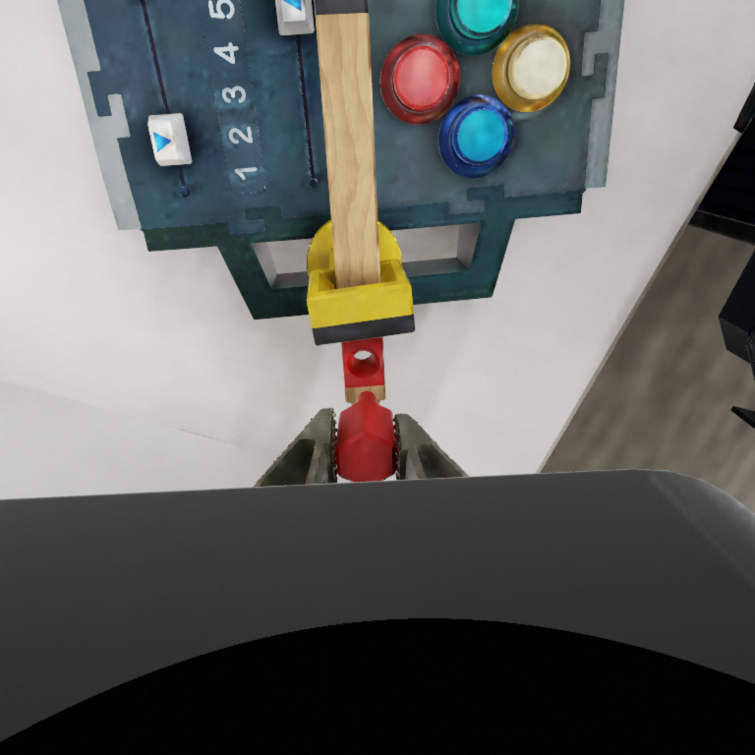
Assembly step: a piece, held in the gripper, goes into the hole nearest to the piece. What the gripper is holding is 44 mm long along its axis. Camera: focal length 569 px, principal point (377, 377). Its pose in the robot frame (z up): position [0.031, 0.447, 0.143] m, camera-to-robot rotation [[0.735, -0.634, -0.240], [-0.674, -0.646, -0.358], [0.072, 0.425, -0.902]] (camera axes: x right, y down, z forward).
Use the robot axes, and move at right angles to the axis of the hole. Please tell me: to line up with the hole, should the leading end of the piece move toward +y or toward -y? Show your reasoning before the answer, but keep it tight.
Move to the right ≈ 0.1 mm, along [0.80, -0.60, 0.00]
Move further from the camera ≈ -3.1 mm, along [-0.60, -0.80, 0.00]
y: 0.1 × -0.6 + -3.1 × -0.8 = 2.4 mm
Answer: +y
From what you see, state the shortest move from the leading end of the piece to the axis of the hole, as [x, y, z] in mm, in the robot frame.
[2.0, 2.4, 0.0]
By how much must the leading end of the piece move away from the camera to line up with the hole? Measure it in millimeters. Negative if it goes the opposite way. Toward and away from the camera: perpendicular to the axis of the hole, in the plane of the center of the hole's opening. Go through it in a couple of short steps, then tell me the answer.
Leading end at (366, 393), hole at (363, 363)
Gap along the axis ≈ 19.9 mm
Pushed straight in, it lands at (364, 370)
Its miss has a component of 7.4 px further from the camera
Scale that way ≈ 2.37 px/mm
Offset = 7.4 / 2.37 = 3.1 mm
Answer: -3.1
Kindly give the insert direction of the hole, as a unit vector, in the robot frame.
[0.00, 0.00, -1.00]
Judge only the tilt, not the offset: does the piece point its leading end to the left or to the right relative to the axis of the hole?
right
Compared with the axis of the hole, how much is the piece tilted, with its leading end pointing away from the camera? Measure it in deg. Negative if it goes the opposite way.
1
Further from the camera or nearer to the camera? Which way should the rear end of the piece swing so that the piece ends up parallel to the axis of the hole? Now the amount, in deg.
1° further
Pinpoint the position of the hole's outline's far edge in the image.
(365, 376)
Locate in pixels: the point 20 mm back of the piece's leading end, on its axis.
(366, 421)
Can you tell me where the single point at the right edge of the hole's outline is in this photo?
(378, 361)
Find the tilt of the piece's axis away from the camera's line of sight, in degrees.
26
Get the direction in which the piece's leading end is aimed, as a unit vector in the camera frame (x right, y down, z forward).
[-0.01, -0.41, 0.91]
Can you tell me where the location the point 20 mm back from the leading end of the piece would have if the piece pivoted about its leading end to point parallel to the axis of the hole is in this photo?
(370, 421)
